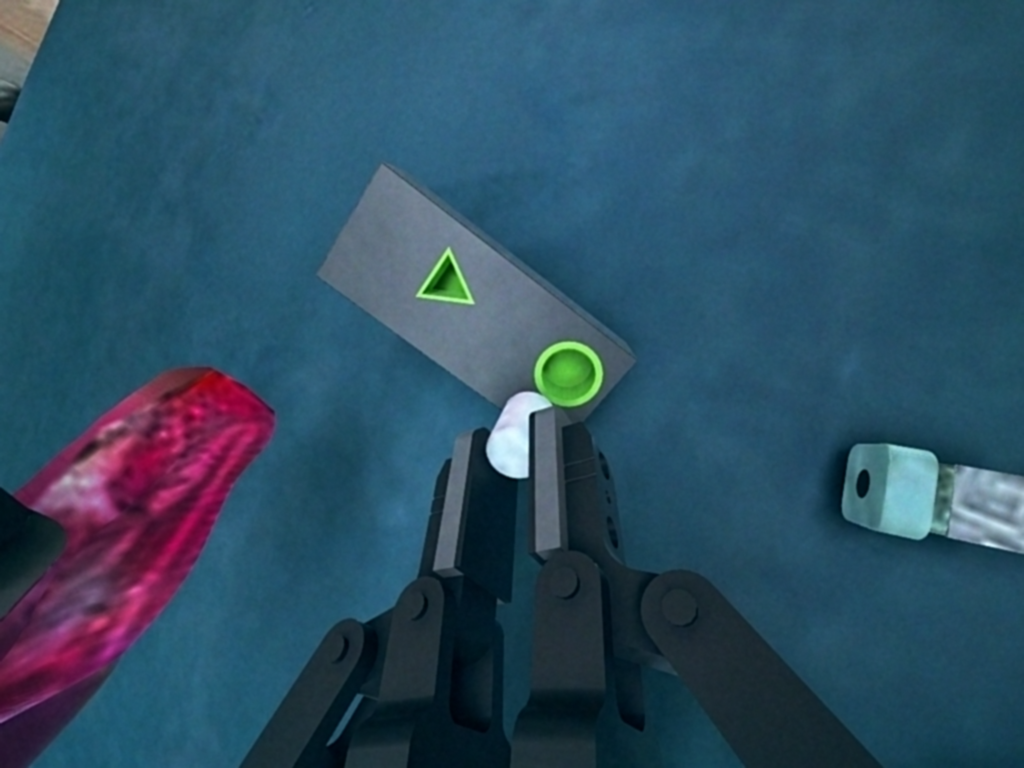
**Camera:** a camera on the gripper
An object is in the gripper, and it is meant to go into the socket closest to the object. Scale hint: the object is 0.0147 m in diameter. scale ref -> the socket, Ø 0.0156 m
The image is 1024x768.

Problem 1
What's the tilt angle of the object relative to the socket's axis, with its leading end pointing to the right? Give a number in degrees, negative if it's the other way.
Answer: 9
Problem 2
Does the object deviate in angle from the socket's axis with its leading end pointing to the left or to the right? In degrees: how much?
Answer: 9 degrees right
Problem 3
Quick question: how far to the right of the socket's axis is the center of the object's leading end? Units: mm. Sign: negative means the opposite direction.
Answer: -10.5
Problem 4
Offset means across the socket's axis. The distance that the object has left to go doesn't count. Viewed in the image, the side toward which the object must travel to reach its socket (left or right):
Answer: Right
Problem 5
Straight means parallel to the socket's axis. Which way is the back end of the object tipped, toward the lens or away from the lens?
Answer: Away from the lens
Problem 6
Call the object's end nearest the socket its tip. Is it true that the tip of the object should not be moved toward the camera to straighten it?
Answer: Yes
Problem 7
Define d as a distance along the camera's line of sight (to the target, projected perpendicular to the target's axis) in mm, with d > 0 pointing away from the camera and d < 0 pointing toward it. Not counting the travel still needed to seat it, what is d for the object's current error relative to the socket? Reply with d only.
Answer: 9.3
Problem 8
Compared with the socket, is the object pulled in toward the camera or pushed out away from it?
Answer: Pushed out
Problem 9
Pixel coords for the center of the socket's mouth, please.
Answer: [568, 374]
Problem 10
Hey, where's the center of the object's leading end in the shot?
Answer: [530, 413]
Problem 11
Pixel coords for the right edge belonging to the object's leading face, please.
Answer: [556, 415]
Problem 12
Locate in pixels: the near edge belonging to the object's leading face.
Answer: [530, 389]
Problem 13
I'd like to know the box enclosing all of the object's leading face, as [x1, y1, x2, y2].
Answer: [505, 390, 556, 435]
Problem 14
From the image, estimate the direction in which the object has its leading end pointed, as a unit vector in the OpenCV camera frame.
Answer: [0.23, -0.44, 0.87]
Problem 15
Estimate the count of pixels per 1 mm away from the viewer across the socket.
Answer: 3.3
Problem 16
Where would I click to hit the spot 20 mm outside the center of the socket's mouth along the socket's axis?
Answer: [570, 397]
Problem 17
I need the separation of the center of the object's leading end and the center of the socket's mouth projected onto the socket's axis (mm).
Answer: 7.5
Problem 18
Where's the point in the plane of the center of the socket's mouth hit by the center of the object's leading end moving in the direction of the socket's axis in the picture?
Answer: [531, 404]
